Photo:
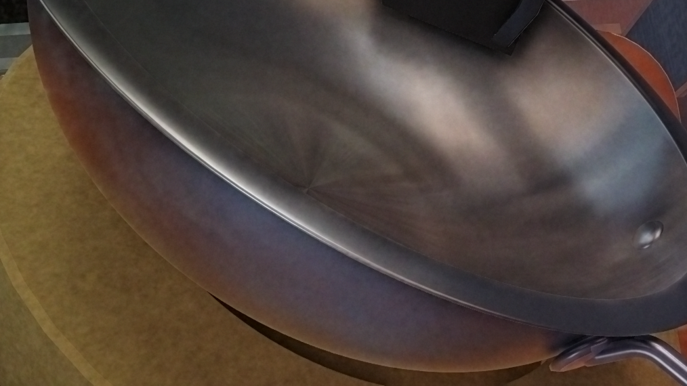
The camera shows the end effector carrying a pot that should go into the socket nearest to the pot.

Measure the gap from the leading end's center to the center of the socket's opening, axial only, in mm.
16
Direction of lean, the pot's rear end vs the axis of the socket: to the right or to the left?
Right
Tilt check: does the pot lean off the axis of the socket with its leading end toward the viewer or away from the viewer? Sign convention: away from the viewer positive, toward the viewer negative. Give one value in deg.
-3
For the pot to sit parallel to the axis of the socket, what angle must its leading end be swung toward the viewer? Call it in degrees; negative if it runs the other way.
-3
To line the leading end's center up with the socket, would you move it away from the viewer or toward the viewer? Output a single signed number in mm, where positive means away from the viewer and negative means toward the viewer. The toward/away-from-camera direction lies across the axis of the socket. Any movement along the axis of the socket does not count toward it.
28
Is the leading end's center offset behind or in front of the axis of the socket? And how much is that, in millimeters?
28 mm in front
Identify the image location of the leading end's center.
[306, 190]
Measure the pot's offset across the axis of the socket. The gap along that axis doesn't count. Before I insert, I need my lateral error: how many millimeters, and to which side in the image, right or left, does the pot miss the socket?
10 mm, left
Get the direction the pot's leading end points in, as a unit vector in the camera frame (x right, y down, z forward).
[-0.51, 0.73, 0.46]
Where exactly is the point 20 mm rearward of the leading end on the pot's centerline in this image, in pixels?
[374, 81]
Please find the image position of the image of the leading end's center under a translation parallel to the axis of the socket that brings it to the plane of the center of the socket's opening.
[267, 270]
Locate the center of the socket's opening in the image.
[371, 199]
